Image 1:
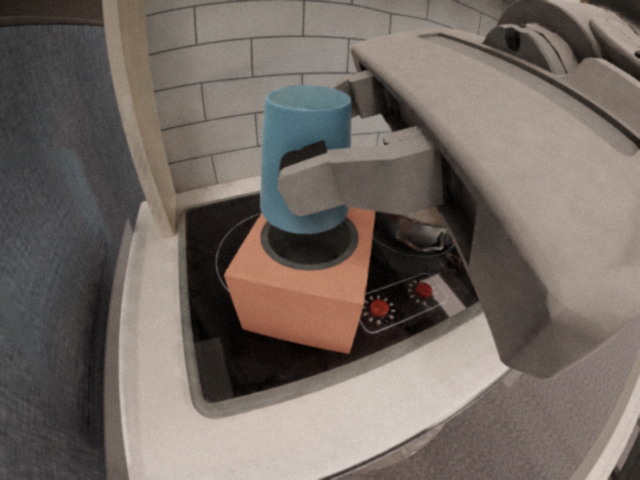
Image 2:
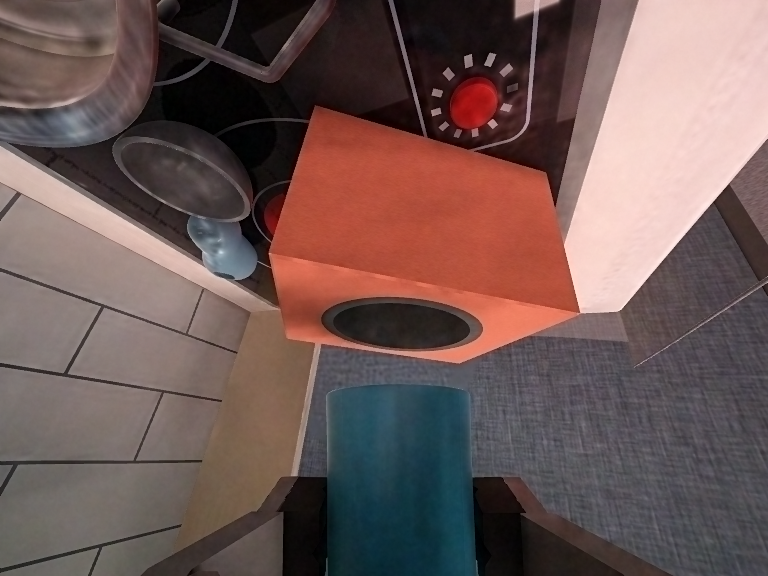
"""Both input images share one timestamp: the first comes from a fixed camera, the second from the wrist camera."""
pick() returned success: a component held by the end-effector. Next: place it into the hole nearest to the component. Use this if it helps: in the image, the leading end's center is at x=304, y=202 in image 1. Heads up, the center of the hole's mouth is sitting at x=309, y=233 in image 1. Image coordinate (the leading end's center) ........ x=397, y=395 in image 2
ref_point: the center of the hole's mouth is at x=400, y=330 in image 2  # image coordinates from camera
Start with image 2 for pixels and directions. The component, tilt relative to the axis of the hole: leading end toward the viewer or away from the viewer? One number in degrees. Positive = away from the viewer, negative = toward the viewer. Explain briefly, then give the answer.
Leading end at x=397, y=395
30 mm back along its center line: x=400, y=520
If it were straight, that would be at x=390, y=519
The difference has a component of 0.5 px toward the viewer
At about 1.04 px/mm, that's 0.5 / 1.04 = 0.5 mm
Its back end leans asin(0.5 / 30) = 1° that way, so its leading end points away from the viewer
Final answer: 1
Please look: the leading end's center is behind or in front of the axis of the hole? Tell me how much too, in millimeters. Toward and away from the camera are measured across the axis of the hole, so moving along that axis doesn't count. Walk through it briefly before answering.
Image 2: leading end at x=397, y=395, hole at x=400, y=330
Image 1: leading end at x=304, y=202, hole at x=309, y=233
Let g be the gap along the axis, d the offset away from image 2's camera, and s the offset to the right in image 2
s ≈ 0.3 mm
In image 2 it looks 19.6 mm out along the axis: 0.95 g + 0.32 d = 19.6
In image 1 it looks -2.5 mm across the axis (right is positive): -1.0 d + 0.04 s = -2.5
Solving: g = 19.8 mm, d = 2.5 mm
Final answer: 2.5 mm behind
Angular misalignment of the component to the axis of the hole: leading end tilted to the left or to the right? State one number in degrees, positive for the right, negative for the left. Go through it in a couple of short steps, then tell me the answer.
Leading end at x=397, y=395
30 mm back along its center line: x=400, y=520
If it were straight, that would be at x=390, y=519
The difference has a component of 9.9 px to the right
At about 3.93 px/mm, that's 9.9 / 3.93 = 2.5 mm
Its back end leans asin(2.5 / 30) = 5° that way, so its leading end points to the left
Final answer: -5
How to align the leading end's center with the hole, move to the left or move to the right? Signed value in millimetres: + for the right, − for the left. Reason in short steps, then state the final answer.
Leading end at x=397, y=395, hole at x=400, y=330
Gap along the axis ≈ 19.8 mm
Pushed straight in, it lands at x=401, y=333
Its miss has a component of 0.9 px to the right
Scale that way ≈ 3.03 px/mm
Offset = 0.9 / 3.03 = 0.3 mm
Final answer: -0.3
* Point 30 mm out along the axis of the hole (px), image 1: x=310, y=183
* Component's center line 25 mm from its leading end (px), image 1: x=306, y=156
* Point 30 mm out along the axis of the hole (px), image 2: x=394, y=433
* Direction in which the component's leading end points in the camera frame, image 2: [0.00, -0.88, 0.47]
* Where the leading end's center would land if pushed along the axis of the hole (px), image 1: x=304, y=234
